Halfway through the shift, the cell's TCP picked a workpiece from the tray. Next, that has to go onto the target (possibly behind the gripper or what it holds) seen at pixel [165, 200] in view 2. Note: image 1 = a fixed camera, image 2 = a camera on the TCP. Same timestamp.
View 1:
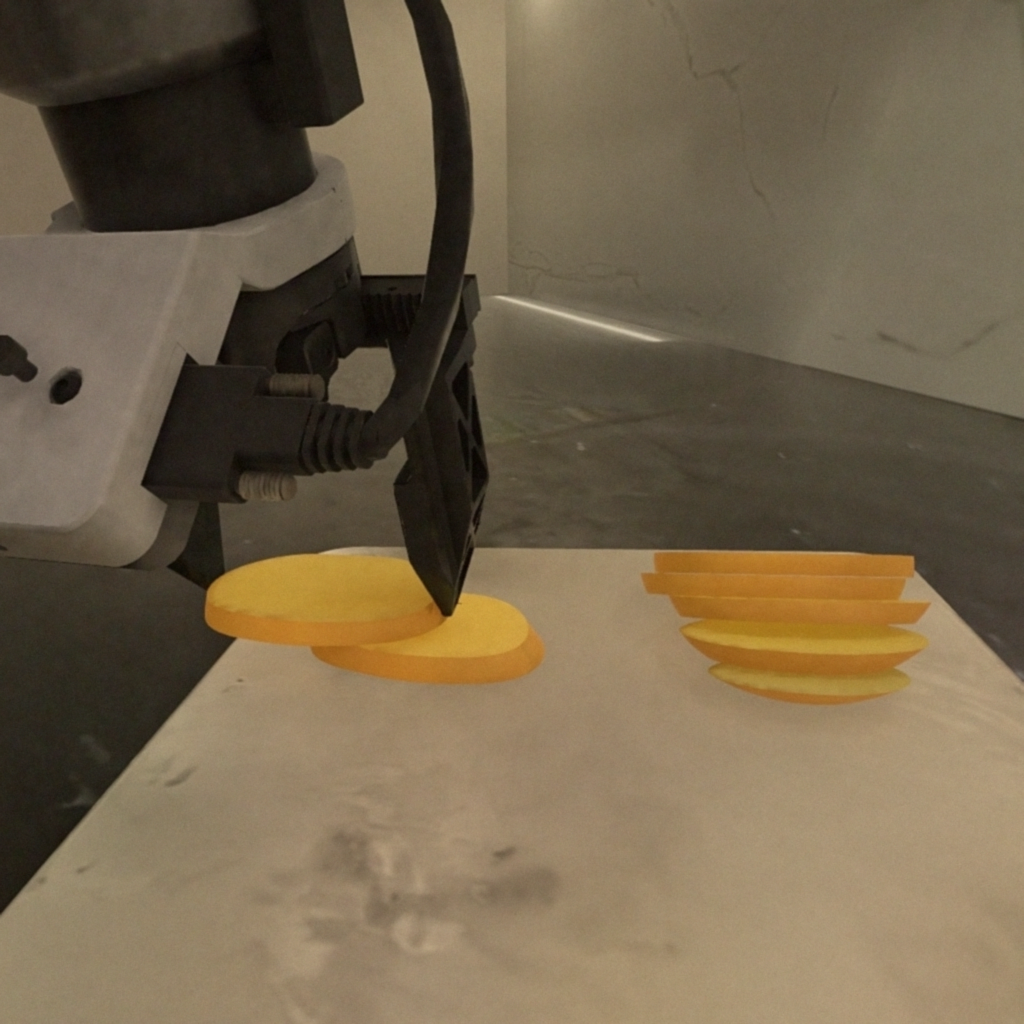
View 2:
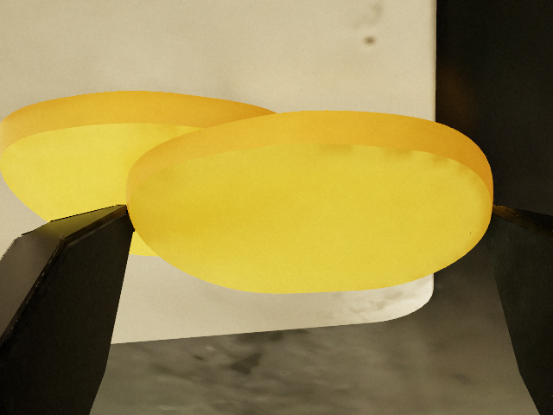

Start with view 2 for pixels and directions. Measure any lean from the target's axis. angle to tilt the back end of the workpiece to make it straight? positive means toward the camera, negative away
-2°

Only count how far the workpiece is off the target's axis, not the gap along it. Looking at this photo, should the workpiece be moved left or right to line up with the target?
It should be moved left.
